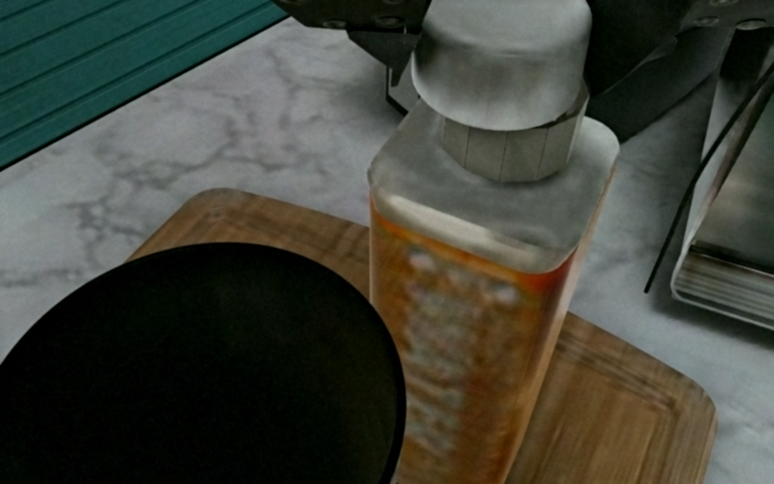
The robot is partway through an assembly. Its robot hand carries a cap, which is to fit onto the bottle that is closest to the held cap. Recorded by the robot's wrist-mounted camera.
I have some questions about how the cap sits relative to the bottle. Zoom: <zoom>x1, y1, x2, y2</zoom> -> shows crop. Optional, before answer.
<zoom>330, 0, 650, 320</zoom>
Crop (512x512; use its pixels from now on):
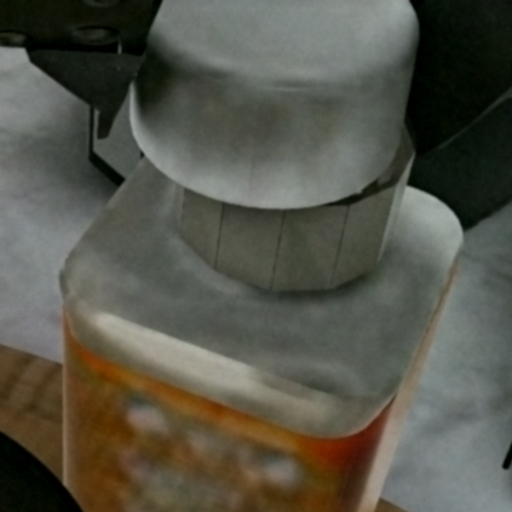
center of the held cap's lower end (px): (263, 127)
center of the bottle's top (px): (297, 134)
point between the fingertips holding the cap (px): (262, 87)
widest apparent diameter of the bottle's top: 233 px
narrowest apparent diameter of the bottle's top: 135 px
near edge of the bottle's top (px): (286, 206)
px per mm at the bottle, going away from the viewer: 3.7
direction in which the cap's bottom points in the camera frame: [-0.02, 0.67, 0.74]
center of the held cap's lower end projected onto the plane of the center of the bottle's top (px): (261, 137)
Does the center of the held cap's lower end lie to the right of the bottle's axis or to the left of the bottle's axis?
left
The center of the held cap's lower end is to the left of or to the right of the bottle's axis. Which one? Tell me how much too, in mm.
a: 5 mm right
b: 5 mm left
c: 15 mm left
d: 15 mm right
b
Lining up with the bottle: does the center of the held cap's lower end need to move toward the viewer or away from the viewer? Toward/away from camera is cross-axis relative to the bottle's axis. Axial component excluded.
away
